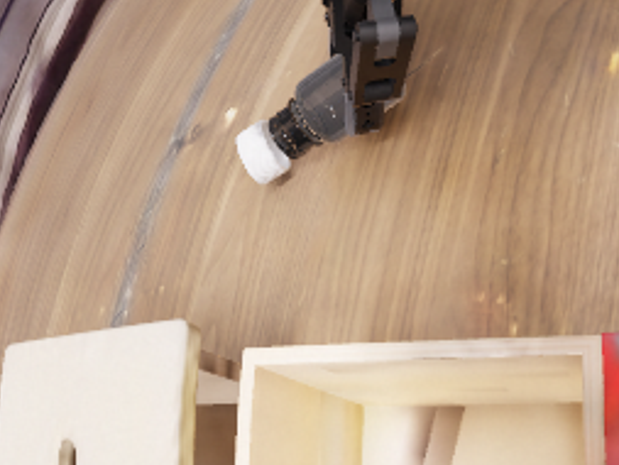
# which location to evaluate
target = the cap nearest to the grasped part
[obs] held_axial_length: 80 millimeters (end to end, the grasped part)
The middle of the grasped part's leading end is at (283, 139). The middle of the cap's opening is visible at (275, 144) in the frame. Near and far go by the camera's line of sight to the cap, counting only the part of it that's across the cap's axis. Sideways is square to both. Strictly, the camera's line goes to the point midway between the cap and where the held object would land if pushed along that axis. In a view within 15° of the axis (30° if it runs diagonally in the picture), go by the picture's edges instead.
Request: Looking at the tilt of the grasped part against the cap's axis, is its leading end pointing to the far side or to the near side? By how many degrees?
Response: 8° to the far side
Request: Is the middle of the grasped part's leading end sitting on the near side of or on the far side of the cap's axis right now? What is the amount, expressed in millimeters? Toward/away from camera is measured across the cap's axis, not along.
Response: Hard to tell from this view: somewhere between 1.0 mm to the near side and 23.0 mm to the far side. I'd look again from closer, or from another side.
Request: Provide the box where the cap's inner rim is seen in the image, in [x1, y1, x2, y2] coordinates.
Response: [261, 121, 289, 167]
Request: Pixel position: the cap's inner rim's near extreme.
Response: (269, 148)
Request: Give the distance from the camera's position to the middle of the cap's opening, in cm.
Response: 37.2 cm
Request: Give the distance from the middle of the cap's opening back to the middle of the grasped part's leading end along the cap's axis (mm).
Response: 5.5
